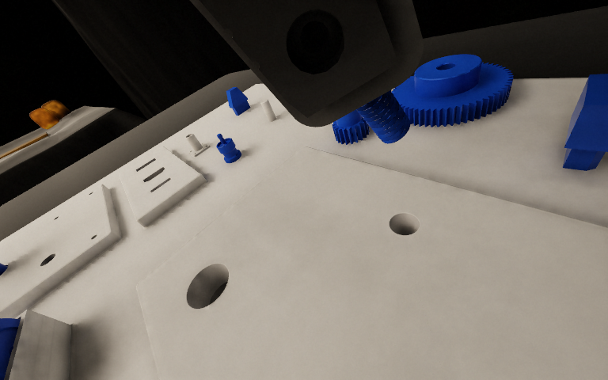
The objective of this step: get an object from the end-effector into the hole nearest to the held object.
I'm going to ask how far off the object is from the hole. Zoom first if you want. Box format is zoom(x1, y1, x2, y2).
zoom(260, 40, 500, 280)
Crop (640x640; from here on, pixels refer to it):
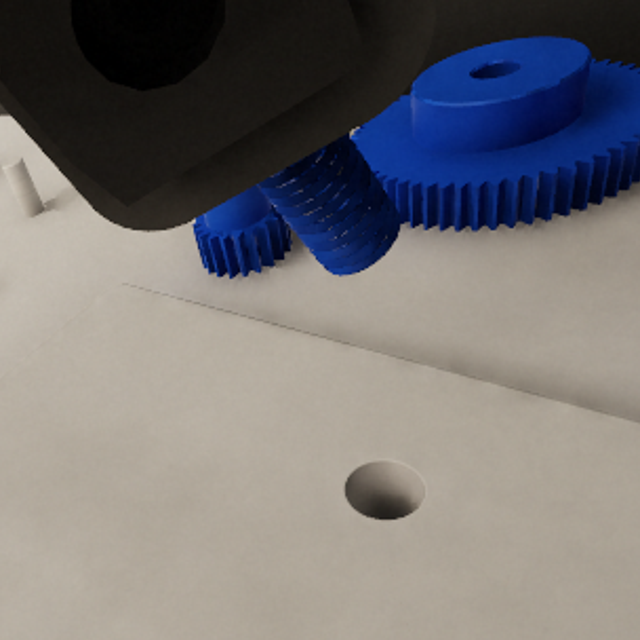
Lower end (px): [358, 239]
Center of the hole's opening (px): [383, 488]
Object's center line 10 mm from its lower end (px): [308, 169]
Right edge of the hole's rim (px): [424, 487]
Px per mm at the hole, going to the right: 8.7
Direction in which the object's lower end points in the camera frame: [0.67, 0.44, 0.59]
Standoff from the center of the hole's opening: 32.8 mm
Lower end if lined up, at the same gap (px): [364, 264]
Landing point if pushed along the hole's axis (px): [379, 461]
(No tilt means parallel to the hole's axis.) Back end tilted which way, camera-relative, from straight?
Toward the camera.
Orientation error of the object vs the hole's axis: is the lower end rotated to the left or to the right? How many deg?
20° right
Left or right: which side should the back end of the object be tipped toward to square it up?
Right
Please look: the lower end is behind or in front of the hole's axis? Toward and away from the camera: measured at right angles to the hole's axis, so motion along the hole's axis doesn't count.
Behind
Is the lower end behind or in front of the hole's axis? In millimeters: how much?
4.3 mm behind
